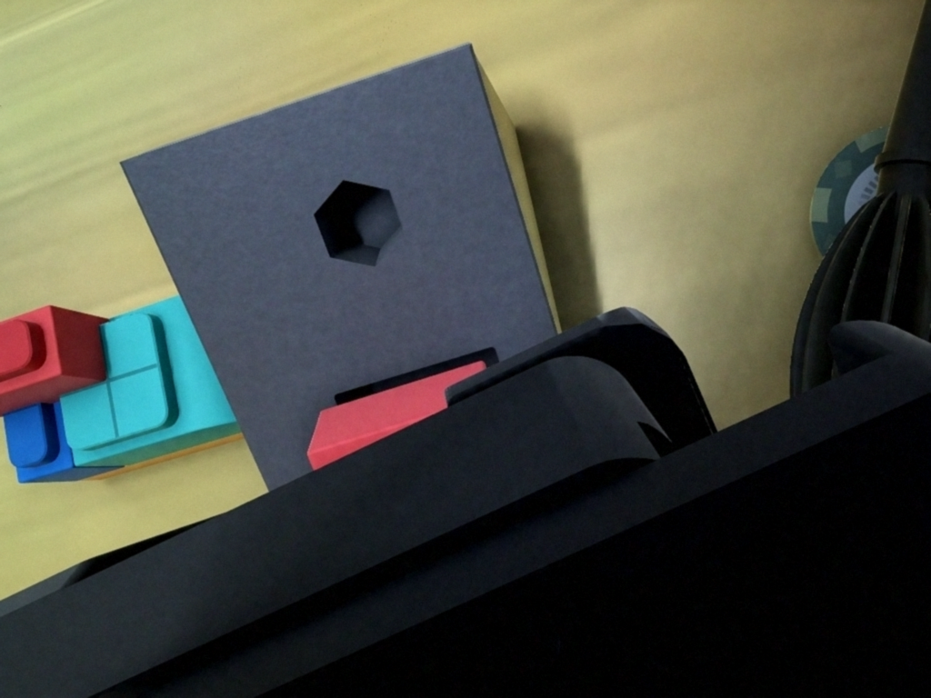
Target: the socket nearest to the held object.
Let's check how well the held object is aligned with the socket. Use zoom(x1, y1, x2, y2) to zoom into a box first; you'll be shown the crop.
zoom(280, 210, 690, 620)
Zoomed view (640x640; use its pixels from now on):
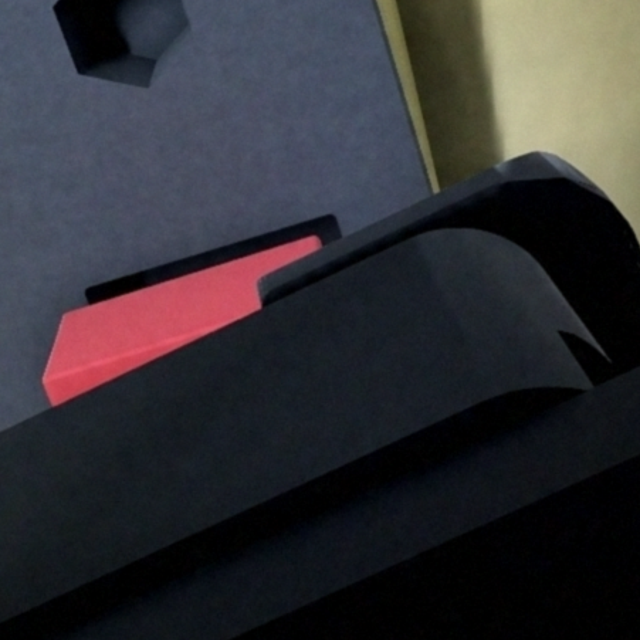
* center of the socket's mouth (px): (228, 309)
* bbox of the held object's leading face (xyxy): [61, 233, 355, 428]
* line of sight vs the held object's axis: 21.3°
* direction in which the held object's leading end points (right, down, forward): [-0.05, -0.28, 0.96]
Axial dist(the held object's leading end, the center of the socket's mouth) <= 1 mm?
no
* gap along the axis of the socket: 7.6 mm
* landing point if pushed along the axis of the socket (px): (212, 307)
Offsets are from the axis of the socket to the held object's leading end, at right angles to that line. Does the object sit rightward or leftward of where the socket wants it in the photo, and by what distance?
Leftward, 2.1 mm
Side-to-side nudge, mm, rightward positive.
2.1 mm
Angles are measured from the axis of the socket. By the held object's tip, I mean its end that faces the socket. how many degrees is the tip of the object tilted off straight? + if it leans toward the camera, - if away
-3.9°
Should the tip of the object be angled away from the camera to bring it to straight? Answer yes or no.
no
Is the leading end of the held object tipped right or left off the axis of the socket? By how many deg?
left, 1.4°
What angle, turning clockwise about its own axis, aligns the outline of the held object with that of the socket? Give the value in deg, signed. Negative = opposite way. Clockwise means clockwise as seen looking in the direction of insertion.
-0.4
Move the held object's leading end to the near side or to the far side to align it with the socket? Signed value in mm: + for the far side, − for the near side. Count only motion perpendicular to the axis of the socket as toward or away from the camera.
0.2
